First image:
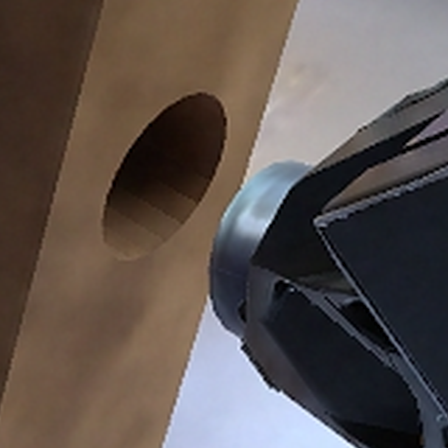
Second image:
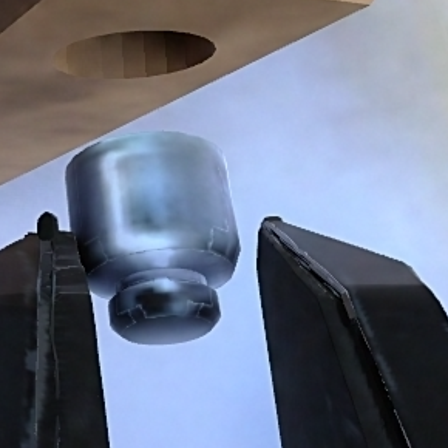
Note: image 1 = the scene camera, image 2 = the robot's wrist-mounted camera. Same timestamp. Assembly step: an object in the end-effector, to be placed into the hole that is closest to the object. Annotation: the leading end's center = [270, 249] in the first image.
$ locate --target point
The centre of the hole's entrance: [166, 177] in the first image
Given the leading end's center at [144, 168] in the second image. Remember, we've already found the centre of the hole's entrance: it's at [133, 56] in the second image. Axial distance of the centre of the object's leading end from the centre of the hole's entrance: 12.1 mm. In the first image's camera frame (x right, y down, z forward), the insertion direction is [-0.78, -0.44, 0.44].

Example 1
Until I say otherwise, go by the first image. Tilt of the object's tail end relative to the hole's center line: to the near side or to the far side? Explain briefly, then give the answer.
If it were straight, the object would be seen about 66° from end-on
It's seen about 53° from end-on
Its tail end leans 66 - 53 = 13° to the near side, so its leading end points to the far side
So: near side
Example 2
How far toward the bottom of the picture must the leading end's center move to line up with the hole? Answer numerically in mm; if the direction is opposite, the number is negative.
-0.9
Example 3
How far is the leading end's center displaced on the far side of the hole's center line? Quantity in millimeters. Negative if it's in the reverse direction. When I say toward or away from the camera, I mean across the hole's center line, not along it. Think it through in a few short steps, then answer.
The first image: leading end at [270, 249], hole at [166, 177]
The second image: leading end at [144, 168], hole at [133, 56]
Let g be the gap along the axis, d the offset away from the first image's camera, and s the offset downward in the first image
s ≈ 0.9 mm
In the first image it looks 11.7 mm out along the axis: 0.88 g + 0.48 d = 11.7
In the second image it looks 0.3 mm across the axis (right is positive): 0.51 d - 0.86 s = 0.3
Solving: g = 12.1 mm, d = 2.1 mm
So: 2.1
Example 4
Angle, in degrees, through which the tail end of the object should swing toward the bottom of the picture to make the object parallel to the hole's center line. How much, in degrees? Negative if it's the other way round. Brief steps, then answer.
Leading end at [270, 249]
10 mm back along its center line: [357, 276]
If it were straight, that would be at [358, 300]
The difference has a component of 20.5 px toward the top of the picture
At about 11.19 px/mm, that's 20.5 / 11.19 = 1.8 mm
Its tail end leans asin(1.8 / 10) = 10° that way, so its leading end points toward the bottom of the picture
So: 10
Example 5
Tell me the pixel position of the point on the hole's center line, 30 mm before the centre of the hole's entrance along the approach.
[429, 330]
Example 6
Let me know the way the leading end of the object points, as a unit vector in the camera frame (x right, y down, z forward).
[-0.76, -0.21, 0.62]
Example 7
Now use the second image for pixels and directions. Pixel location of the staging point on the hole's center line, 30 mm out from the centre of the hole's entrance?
[154, 336]
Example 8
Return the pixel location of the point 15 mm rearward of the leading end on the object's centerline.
[162, 299]
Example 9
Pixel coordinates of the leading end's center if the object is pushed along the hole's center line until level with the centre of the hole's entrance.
[136, 62]
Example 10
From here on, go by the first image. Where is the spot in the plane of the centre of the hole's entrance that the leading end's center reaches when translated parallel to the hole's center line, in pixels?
[171, 190]
